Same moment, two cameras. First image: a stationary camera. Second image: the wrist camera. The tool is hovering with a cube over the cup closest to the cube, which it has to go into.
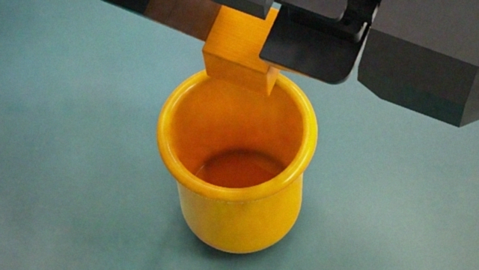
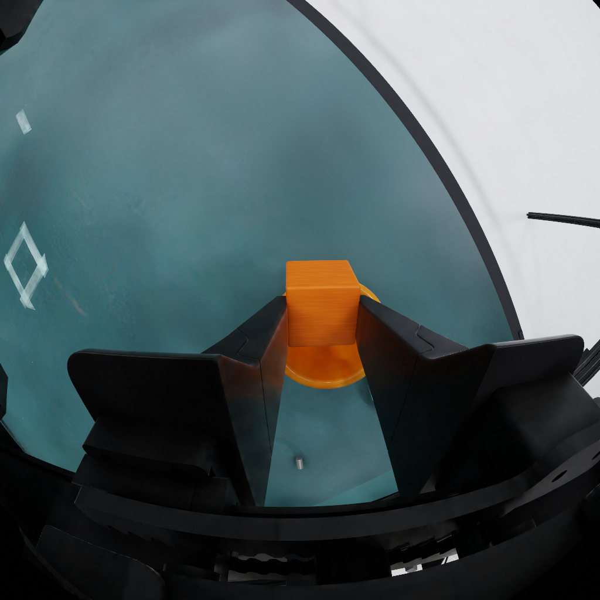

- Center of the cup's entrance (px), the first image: (236, 128)
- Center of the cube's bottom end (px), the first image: (249, 57)
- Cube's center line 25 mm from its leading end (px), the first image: (246, 32)
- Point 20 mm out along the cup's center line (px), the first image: (234, 99)
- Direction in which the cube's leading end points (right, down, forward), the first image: [0.05, 0.32, 0.95]
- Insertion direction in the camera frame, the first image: [0.03, 0.51, 0.86]
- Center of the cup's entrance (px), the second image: (328, 338)
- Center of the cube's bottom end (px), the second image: (316, 287)
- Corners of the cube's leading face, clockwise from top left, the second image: (286, 260), (347, 259), (344, 311), (287, 313)
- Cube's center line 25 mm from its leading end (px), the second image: (323, 318)
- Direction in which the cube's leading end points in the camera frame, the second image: [-0.04, -0.48, 0.88]
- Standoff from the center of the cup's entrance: 6.4 mm
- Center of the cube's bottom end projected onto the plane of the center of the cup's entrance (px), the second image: (316, 283)
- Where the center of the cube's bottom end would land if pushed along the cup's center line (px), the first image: (249, 67)

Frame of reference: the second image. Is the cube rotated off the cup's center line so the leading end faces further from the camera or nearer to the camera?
Nearer

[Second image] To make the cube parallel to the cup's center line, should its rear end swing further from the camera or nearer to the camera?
Nearer

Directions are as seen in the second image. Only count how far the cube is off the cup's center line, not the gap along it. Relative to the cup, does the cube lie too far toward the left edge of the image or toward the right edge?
It lies too far toward the left edge.

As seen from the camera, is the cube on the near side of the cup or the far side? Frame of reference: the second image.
near

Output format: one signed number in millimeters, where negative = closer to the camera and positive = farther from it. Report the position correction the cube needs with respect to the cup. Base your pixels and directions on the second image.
27.5

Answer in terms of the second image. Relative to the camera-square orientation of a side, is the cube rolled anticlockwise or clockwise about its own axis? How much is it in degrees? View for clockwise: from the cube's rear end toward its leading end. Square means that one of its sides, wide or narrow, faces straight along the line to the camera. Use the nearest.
Clockwise, 11°

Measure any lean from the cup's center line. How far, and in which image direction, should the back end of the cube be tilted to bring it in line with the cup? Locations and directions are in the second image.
2° to the left

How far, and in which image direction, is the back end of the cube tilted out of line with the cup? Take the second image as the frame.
2° to the right
